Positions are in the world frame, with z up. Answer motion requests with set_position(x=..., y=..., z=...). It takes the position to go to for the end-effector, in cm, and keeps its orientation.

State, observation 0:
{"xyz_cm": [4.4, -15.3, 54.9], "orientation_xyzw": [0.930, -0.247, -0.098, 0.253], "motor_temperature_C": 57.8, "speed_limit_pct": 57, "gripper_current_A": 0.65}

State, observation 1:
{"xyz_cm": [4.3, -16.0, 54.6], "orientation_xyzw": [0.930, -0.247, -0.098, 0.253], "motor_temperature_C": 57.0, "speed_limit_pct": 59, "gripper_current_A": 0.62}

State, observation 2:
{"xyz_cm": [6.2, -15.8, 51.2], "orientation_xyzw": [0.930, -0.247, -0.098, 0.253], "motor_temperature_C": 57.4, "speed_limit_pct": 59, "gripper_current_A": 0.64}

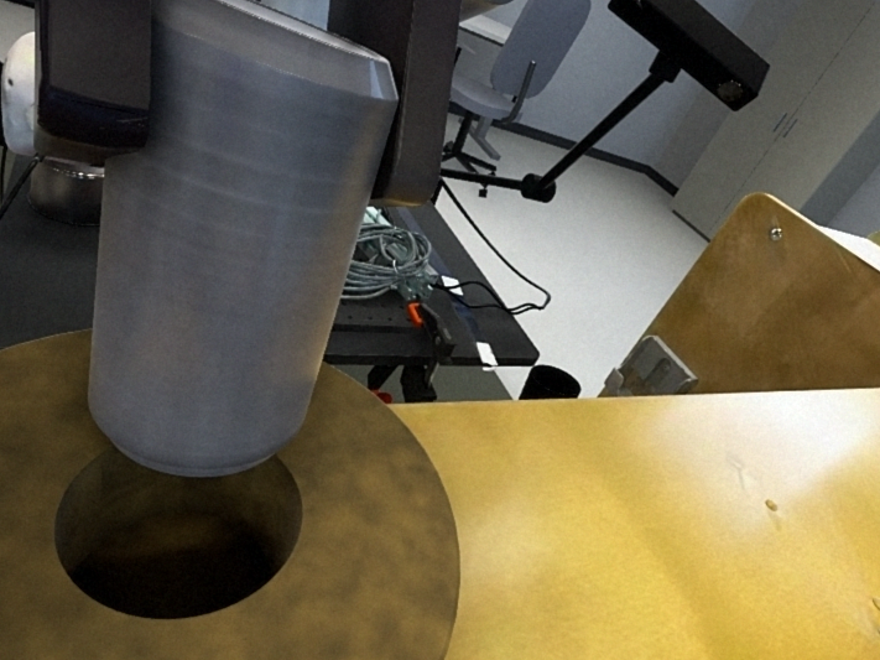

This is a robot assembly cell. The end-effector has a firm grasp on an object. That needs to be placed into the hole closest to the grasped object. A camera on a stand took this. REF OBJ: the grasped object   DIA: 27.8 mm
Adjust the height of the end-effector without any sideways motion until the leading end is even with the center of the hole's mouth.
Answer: set_position(x=6.2, y=-15.8, z=50.9)
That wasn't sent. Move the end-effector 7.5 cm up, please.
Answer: set_position(x=6.2, y=-15.8, z=58.7)
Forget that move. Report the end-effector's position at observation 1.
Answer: [4.3, -16.0, 54.6]
